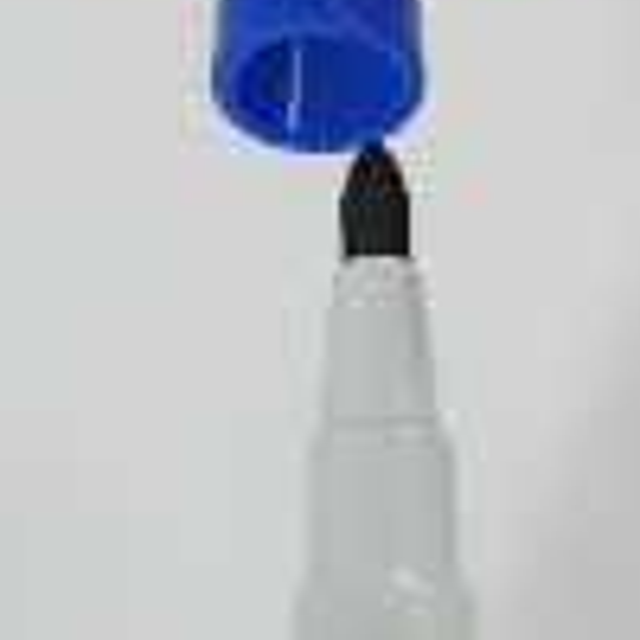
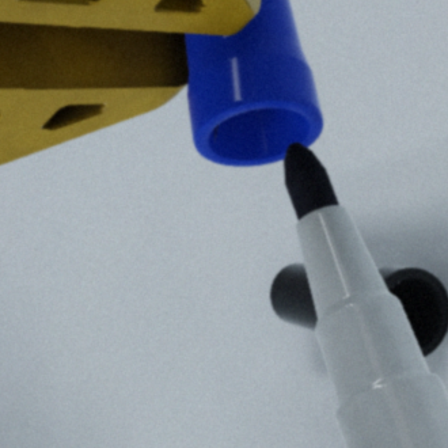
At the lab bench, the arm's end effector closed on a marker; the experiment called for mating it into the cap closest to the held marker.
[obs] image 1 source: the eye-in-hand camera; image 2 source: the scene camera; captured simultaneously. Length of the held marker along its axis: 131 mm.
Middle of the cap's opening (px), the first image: (318, 92)
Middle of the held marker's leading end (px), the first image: (374, 143)
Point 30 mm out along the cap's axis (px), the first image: (320, 529)
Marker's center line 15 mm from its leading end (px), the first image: (378, 369)
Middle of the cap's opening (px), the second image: (259, 135)
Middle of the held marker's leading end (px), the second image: (293, 144)
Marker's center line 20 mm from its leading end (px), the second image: (357, 316)
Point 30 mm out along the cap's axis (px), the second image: (306, 392)
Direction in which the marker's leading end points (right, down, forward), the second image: [-0.34, -0.88, 0.34]
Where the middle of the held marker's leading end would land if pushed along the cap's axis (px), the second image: (289, 121)
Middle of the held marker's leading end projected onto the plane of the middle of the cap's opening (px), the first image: (373, 106)
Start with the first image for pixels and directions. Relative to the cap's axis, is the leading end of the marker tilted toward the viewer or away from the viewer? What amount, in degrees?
12° toward
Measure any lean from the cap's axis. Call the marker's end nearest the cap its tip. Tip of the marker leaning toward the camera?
Yes
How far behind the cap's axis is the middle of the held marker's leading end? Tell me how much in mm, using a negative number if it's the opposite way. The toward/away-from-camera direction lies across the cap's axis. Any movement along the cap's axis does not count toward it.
+1
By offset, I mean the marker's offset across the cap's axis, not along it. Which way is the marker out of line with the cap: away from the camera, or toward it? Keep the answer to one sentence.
It is out of line away from the camera.
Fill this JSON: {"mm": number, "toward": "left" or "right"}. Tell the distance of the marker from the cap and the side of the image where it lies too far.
{"mm": 4, "toward": "right"}
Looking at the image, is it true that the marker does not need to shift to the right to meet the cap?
Yes
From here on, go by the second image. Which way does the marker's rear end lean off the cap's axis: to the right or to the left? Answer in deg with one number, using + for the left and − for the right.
-9
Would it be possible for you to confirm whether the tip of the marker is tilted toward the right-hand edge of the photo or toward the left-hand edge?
It is tilted toward the left-hand edge.
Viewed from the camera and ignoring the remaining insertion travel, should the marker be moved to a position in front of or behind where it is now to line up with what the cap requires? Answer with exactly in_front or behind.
behind
